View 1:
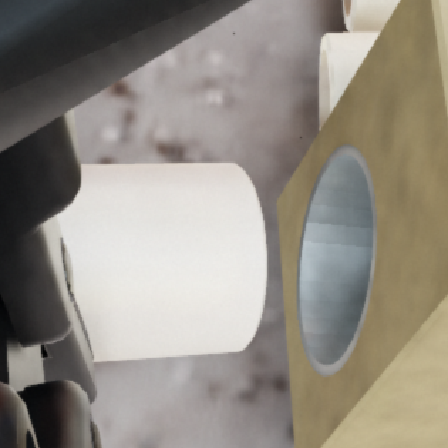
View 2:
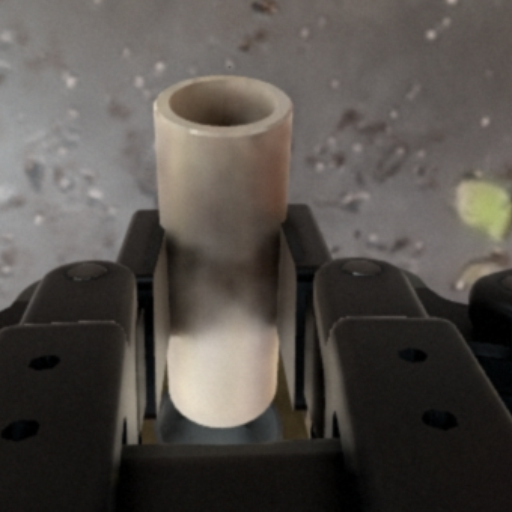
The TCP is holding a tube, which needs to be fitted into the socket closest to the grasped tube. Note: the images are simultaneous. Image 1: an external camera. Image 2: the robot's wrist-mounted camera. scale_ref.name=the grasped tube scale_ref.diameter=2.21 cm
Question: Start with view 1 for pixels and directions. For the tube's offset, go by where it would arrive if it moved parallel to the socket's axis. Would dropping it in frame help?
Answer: No
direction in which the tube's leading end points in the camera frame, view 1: [0.87, -0.01, 0.49]
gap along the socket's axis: 12.3 mm
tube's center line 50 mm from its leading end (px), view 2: (223, 177)
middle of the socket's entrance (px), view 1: (334, 259)
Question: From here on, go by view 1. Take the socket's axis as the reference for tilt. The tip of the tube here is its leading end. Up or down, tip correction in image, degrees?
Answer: Down 7°
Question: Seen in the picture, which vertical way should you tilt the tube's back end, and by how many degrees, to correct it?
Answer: Up, 7°
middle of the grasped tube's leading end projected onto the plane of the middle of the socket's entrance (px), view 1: (335, 265)
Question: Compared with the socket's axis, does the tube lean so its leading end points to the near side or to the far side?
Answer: far side
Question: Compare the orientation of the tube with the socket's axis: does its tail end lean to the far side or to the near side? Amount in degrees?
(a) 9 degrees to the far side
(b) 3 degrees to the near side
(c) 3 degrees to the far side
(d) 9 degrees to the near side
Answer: b
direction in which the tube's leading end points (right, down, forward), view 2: [-0.03, 0.87, 0.49]
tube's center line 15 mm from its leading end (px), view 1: (108, 262)
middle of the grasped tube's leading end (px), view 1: (236, 256)
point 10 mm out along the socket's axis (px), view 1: (254, 252)
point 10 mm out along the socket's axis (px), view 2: (225, 391)
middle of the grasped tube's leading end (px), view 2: (222, 383)
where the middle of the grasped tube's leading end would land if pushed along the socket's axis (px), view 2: (214, 422)
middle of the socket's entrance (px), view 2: (219, 422)
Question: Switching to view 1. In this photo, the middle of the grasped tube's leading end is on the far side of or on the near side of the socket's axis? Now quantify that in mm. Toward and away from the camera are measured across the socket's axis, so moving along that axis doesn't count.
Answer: near side, 0.5 mm
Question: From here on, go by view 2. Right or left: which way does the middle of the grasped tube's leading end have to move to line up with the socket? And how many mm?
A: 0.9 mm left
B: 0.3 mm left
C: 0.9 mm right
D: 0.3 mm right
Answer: C
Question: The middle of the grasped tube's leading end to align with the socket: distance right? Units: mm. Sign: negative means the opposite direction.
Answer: 0.9
